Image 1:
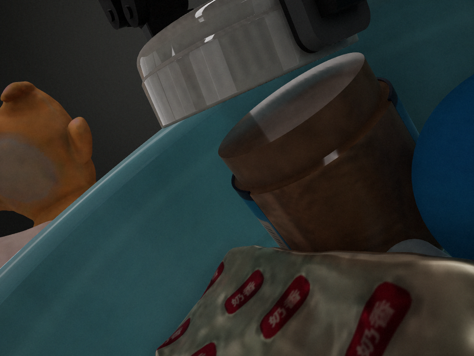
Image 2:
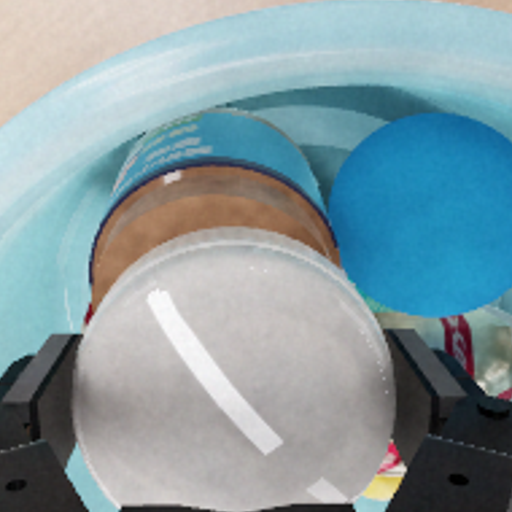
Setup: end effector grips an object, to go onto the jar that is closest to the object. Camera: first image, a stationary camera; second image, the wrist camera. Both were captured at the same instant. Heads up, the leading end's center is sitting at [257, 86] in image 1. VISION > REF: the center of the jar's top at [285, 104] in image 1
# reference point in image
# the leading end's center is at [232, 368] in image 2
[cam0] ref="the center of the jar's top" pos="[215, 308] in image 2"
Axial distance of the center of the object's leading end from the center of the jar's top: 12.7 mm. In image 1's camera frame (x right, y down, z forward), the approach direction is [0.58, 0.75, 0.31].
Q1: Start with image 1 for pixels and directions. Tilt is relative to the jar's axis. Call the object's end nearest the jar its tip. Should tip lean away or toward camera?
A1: away
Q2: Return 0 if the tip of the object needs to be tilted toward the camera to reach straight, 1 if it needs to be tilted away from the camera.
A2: 1
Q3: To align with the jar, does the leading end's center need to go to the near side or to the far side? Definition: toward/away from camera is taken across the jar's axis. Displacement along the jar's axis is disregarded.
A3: far side
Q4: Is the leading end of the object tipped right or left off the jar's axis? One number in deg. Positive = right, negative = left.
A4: -12
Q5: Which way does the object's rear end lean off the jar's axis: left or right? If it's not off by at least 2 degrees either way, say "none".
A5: right
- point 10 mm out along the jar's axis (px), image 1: [270, 81]
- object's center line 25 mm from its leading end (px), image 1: [227, 14]
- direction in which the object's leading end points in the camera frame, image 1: [0.40, 0.90, 0.19]
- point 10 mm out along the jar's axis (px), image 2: [215, 331]
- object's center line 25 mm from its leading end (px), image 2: [234, 419]
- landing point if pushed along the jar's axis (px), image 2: [231, 337]
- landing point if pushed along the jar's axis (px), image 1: [277, 116]
